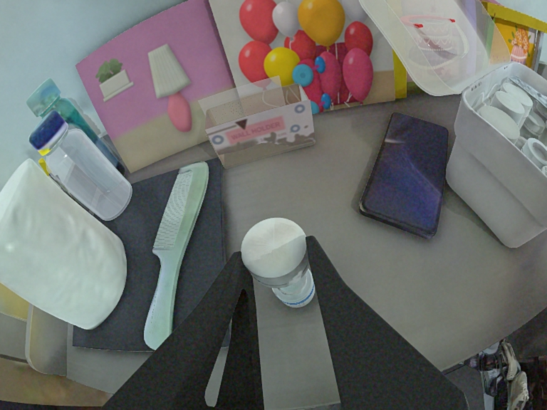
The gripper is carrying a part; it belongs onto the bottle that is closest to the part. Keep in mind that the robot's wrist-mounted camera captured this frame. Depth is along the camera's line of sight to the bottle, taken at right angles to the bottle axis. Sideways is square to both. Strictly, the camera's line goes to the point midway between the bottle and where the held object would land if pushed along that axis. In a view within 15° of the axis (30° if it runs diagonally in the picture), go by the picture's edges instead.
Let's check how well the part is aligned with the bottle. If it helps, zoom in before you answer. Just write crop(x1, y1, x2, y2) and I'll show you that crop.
crop(220, 210, 350, 340)
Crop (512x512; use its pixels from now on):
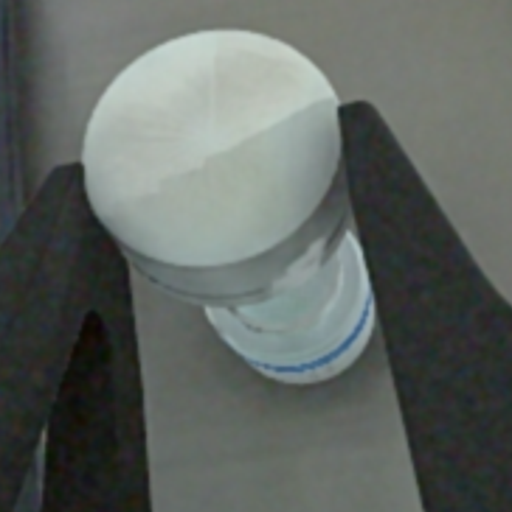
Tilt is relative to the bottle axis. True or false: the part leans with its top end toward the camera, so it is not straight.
False
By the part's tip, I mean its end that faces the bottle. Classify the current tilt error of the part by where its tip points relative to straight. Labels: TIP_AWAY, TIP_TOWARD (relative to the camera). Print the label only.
TIP_TOWARD
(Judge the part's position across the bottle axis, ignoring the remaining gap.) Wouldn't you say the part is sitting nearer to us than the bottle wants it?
Yes
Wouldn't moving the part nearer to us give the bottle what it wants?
No
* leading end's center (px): [232, 188]
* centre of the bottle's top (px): [276, 268]
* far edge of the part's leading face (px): [179, 96]
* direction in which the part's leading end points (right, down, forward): [0.22, 0.58, 0.79]
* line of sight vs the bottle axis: 17 degrees
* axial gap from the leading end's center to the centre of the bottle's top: 5.50 cm
